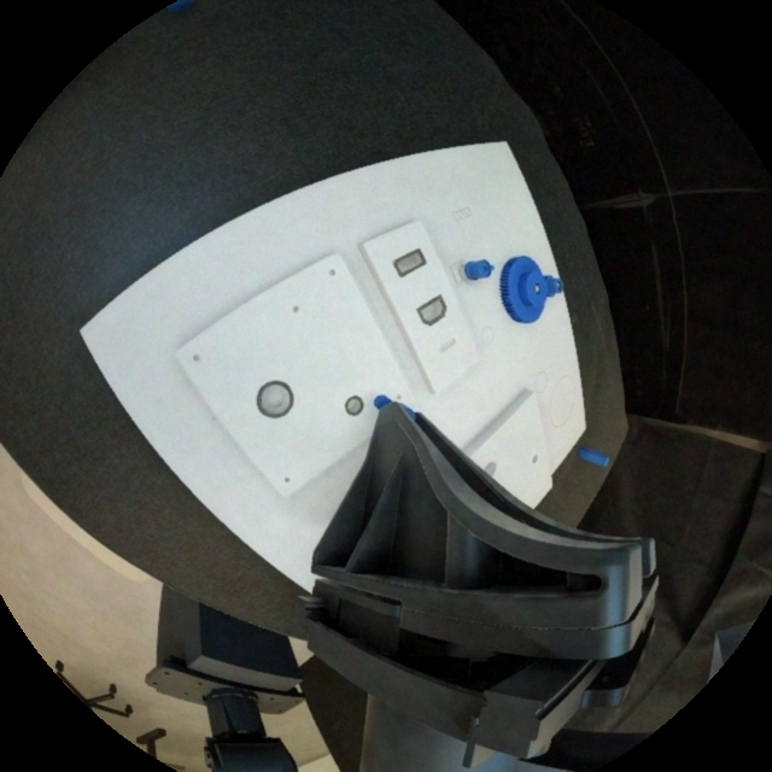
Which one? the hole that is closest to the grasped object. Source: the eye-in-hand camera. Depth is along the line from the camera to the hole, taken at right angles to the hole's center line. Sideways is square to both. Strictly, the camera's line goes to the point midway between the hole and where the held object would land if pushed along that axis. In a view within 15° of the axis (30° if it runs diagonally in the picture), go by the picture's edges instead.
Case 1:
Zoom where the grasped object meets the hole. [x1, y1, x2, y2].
[330, 330, 460, 460]
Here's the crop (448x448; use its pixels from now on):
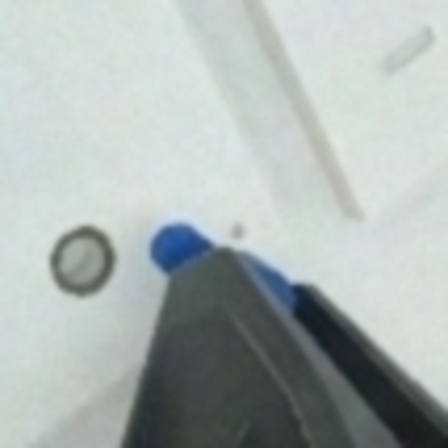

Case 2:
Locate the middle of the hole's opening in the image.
(83, 261)

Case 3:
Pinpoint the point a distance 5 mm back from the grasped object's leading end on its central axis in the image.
(186, 256)

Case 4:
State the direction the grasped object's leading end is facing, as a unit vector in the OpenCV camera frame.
[-0.40, -0.28, 0.88]

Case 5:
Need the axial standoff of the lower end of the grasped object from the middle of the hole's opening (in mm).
26.5

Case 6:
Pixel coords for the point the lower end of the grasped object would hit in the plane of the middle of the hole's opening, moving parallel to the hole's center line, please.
(108, 213)
